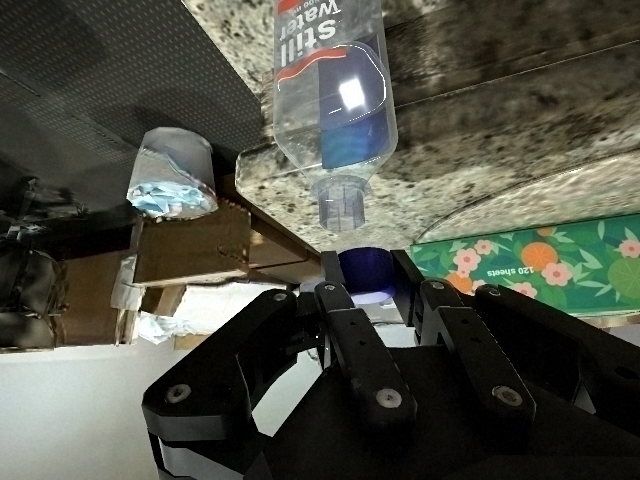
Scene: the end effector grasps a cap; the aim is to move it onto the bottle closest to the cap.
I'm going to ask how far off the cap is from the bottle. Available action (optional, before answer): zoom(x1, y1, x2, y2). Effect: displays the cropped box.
zoom(280, 190, 440, 350)
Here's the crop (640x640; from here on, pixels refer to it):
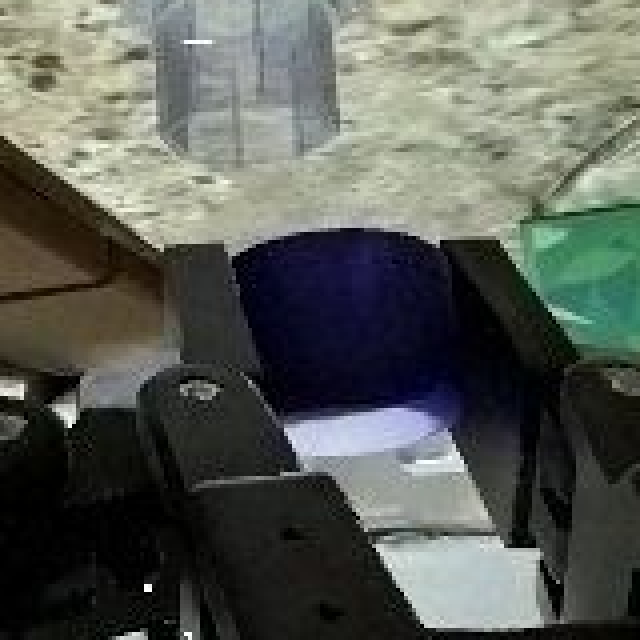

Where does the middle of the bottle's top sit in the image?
x=250, y=135

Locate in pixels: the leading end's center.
x=331, y=273

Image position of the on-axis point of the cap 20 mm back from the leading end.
x=344, y=427

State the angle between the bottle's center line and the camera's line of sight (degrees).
69°

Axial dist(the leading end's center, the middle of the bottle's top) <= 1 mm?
No

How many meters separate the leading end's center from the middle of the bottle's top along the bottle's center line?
0.0187 m

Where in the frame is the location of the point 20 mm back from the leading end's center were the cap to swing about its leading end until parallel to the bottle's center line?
x=344, y=431

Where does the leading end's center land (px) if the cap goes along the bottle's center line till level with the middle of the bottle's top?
x=320, y=136

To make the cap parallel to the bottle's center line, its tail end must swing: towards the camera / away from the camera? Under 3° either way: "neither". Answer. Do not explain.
Away

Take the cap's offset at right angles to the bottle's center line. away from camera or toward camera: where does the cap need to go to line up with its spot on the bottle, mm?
toward camera, 2.3 mm

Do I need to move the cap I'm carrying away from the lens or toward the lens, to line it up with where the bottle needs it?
I need to move it toward the lens.
